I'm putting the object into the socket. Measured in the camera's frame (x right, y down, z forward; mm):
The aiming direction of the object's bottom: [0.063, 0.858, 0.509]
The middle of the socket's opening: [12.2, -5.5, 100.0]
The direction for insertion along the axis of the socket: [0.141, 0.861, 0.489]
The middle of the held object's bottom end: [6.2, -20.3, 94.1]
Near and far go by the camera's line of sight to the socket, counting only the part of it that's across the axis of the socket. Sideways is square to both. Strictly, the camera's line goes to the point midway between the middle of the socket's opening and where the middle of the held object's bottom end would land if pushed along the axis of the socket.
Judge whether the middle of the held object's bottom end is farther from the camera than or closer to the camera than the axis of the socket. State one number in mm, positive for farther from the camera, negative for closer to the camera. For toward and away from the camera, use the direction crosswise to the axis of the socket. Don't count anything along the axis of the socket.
2

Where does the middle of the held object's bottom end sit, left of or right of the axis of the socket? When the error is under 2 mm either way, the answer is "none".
left

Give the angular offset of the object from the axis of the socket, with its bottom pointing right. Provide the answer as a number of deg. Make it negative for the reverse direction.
-5

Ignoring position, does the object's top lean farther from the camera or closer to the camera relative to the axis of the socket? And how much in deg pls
closer, 1°
